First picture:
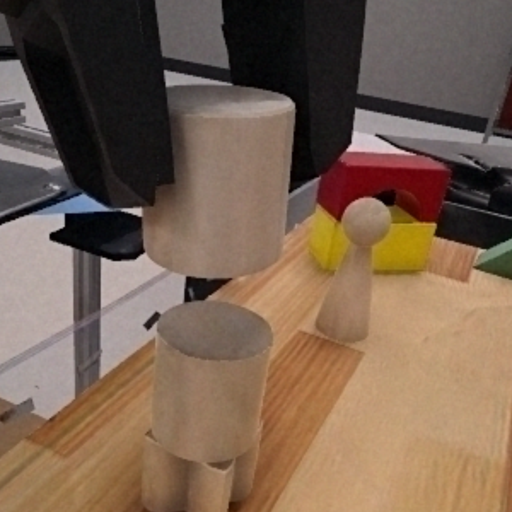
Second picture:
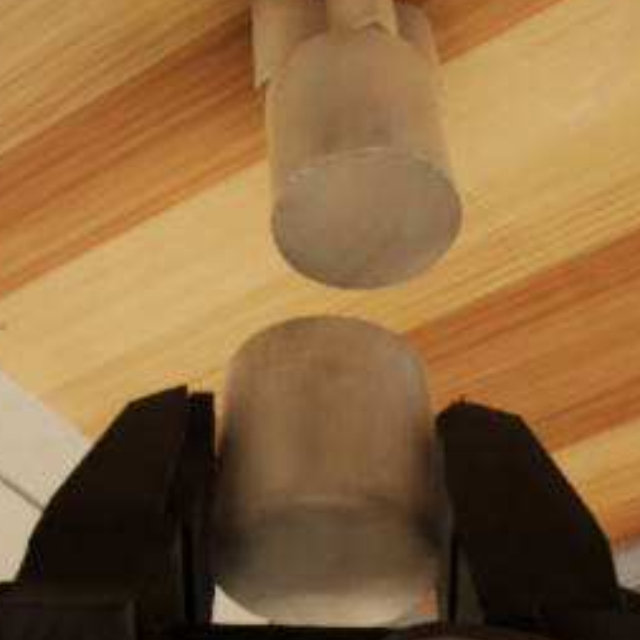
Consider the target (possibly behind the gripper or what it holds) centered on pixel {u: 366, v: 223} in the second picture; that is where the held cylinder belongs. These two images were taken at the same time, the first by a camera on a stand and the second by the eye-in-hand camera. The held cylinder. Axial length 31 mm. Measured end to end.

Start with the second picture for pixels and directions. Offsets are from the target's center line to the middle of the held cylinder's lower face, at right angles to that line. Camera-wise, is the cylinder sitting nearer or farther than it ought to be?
farther
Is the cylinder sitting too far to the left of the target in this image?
Yes
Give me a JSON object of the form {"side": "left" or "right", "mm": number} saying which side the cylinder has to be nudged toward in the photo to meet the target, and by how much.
{"side": "right", "mm": 8.0}
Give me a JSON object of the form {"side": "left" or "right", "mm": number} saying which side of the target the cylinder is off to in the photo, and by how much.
{"side": "left", "mm": 8.0}
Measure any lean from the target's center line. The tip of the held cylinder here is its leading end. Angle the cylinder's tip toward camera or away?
toward
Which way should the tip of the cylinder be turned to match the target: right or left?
Left
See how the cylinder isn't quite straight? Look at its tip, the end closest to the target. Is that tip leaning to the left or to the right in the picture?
Right
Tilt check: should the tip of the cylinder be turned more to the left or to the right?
left
